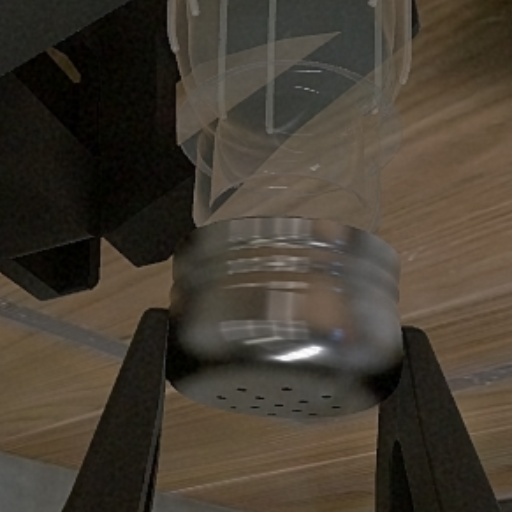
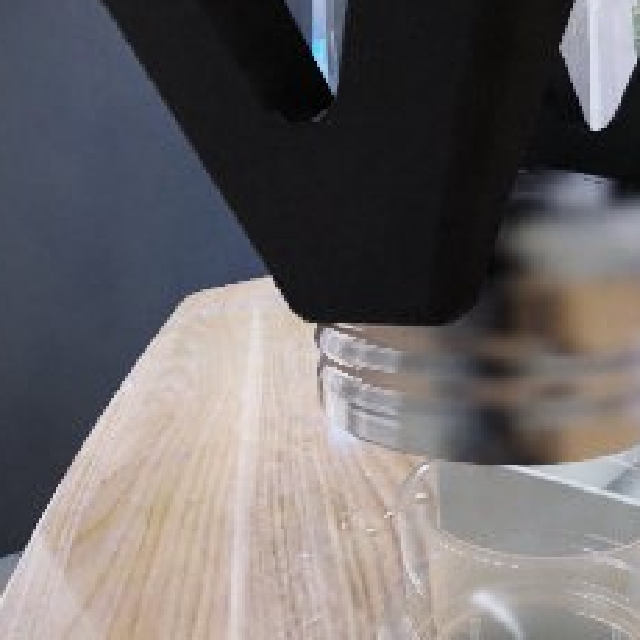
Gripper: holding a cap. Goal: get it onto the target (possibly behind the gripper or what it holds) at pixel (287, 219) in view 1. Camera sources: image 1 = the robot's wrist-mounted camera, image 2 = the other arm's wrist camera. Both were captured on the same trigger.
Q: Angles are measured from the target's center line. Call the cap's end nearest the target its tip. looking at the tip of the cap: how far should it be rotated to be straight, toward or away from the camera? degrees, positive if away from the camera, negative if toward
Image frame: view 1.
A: +6°
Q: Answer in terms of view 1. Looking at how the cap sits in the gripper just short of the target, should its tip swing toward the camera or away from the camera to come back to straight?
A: Its tip should swing 6° away from the camera.
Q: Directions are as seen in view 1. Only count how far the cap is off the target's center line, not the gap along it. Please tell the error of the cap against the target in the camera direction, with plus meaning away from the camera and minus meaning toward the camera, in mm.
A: -5 mm
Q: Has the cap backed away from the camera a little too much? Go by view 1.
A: No
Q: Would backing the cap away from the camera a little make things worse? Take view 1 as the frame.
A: No
